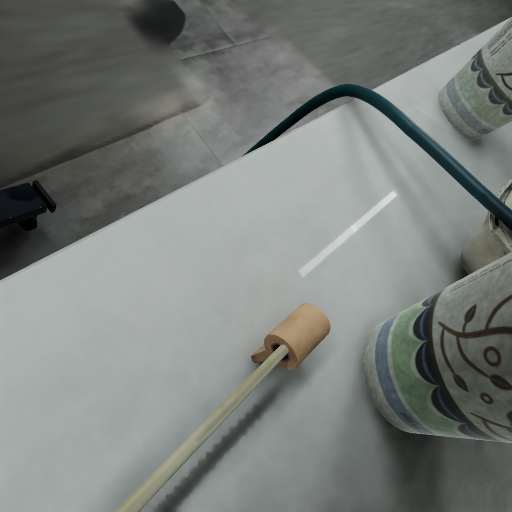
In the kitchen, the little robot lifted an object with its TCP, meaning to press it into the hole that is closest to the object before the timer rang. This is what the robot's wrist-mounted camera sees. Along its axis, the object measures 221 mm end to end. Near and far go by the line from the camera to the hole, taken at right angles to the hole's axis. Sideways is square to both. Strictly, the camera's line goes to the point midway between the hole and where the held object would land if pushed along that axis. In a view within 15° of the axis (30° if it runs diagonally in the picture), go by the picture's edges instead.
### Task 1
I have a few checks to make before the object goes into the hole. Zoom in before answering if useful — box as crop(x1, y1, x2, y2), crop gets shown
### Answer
crop(230, 310, 330, 410)
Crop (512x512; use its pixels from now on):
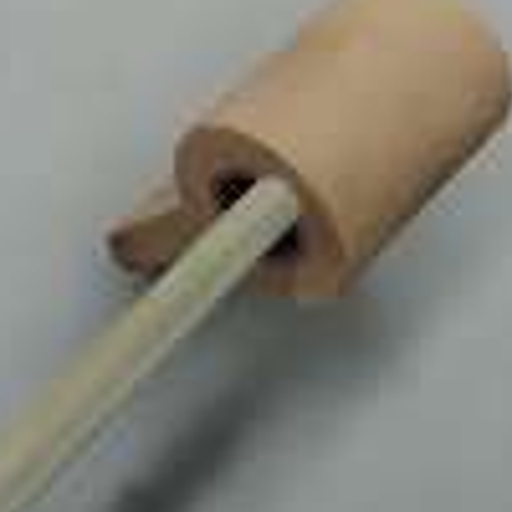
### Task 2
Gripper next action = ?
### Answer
Swing the object's tail end 4° closer to the camera, pivoting on its leading end. Shift the object 7.1 mm farther from the camera. Then push it straight in.
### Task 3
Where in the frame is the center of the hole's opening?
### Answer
[257, 216]
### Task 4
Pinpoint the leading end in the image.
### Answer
[284, 193]
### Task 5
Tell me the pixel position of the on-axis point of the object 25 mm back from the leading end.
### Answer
[62, 422]
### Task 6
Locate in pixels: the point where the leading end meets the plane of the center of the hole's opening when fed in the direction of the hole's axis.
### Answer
[294, 183]
